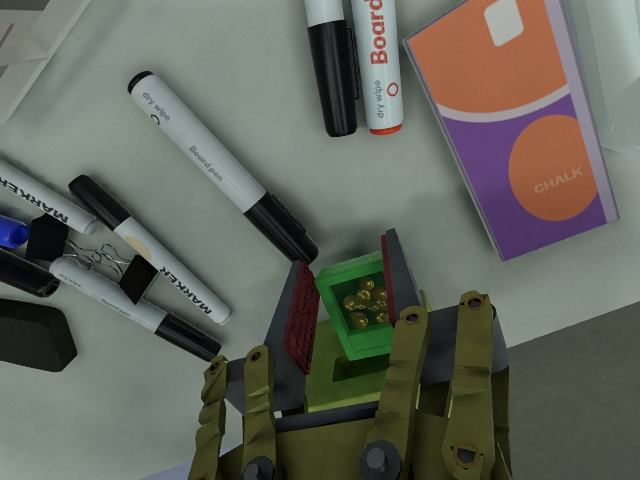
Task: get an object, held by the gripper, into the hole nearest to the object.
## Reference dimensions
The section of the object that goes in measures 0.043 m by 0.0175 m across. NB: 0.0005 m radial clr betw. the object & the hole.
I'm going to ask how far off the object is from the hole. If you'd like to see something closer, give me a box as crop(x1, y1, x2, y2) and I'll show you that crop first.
crop(290, 210, 500, 420)
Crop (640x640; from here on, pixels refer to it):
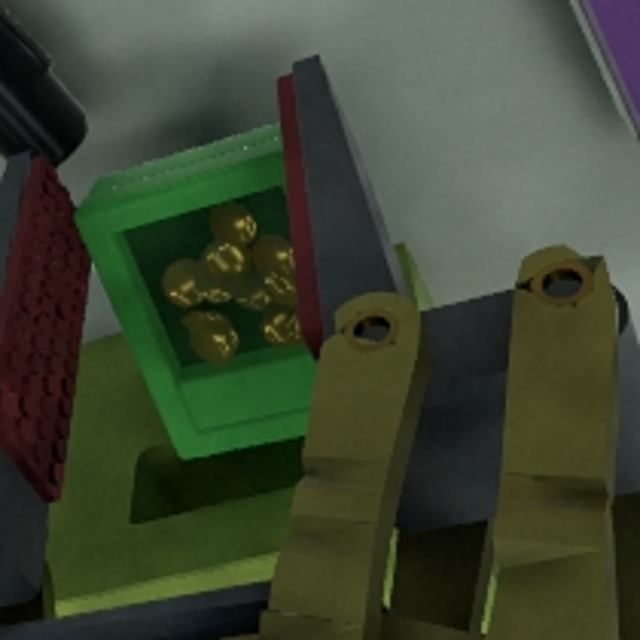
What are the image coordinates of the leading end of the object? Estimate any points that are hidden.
[291, 414]
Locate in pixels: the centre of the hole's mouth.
[235, 460]
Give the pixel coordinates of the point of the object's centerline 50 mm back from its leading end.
[196, 182]
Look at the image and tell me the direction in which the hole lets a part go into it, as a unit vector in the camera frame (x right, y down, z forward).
[0.47, 0.80, 0.38]
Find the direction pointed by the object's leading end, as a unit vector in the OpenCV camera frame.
[0.38, 0.90, 0.23]
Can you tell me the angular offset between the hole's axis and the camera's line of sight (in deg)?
47.6°
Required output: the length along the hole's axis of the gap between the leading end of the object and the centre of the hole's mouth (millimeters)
2.5 mm
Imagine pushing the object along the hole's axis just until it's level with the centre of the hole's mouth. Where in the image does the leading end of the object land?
[296, 423]
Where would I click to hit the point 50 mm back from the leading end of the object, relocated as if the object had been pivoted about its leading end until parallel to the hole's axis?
[174, 214]
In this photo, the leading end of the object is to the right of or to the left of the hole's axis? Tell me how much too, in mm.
Right, 13.5 mm
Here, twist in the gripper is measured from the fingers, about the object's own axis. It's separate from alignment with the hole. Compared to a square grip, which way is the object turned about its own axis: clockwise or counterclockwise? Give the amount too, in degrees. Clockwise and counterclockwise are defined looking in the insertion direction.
Clockwise, 0.4°
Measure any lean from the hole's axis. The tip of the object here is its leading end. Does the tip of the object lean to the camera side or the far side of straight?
It leans to the camera side, by 8.4°.
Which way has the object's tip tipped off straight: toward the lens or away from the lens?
Toward the lens, by 8.4°.
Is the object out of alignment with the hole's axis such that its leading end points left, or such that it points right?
Left
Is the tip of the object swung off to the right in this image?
No.
